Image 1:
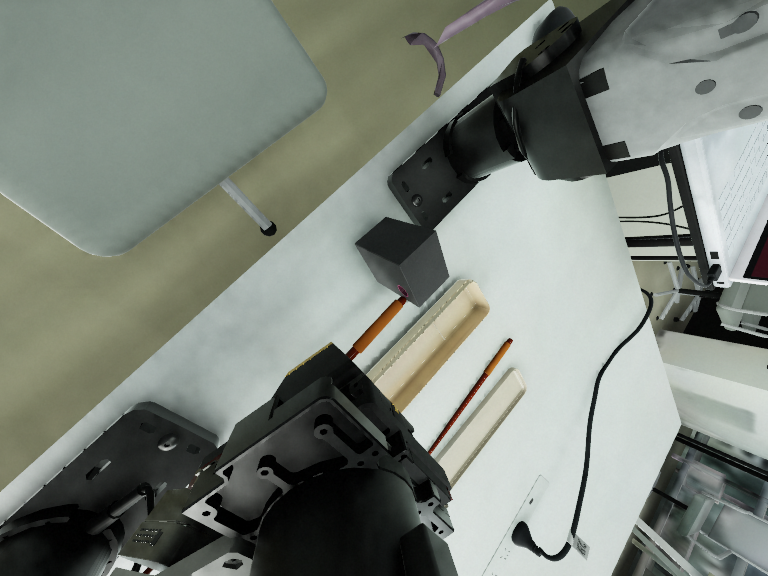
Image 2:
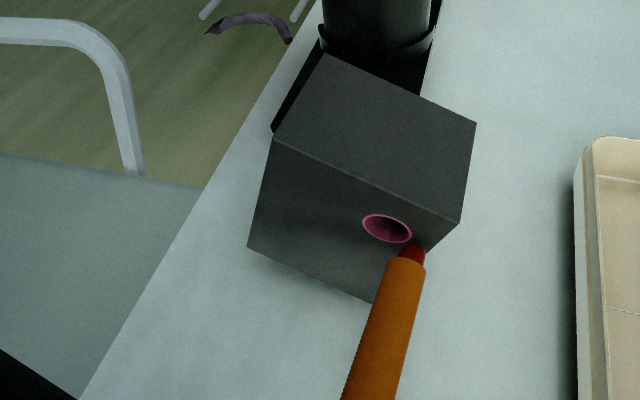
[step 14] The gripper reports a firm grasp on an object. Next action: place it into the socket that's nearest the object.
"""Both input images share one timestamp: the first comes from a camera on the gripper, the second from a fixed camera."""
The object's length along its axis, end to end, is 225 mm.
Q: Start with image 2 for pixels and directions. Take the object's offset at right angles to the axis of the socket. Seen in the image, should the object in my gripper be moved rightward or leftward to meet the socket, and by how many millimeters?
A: Leftward, 8 mm
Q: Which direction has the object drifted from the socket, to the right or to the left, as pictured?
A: It has drifted to the right.
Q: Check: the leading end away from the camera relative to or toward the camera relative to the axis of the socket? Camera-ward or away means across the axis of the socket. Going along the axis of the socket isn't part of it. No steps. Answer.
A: away
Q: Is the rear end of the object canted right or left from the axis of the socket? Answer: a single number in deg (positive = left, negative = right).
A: 3
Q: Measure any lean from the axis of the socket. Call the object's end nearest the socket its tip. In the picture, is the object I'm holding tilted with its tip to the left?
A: No
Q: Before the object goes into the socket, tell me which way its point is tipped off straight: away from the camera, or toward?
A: Away
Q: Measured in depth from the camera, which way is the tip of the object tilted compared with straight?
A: Away from the camera
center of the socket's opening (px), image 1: [402, 291]
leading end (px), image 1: [404, 297]
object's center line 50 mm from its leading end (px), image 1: [364, 340]
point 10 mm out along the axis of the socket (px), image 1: [394, 299]
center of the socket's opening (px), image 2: [386, 229]
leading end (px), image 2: [414, 247]
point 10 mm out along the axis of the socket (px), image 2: [377, 259]
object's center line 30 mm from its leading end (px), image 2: [384, 343]
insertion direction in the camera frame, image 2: [0.33, -0.74, 0.59]
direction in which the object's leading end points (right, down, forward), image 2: [0.38, -0.63, 0.68]
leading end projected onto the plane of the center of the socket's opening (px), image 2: [414, 244]
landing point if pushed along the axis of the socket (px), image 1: [405, 297]
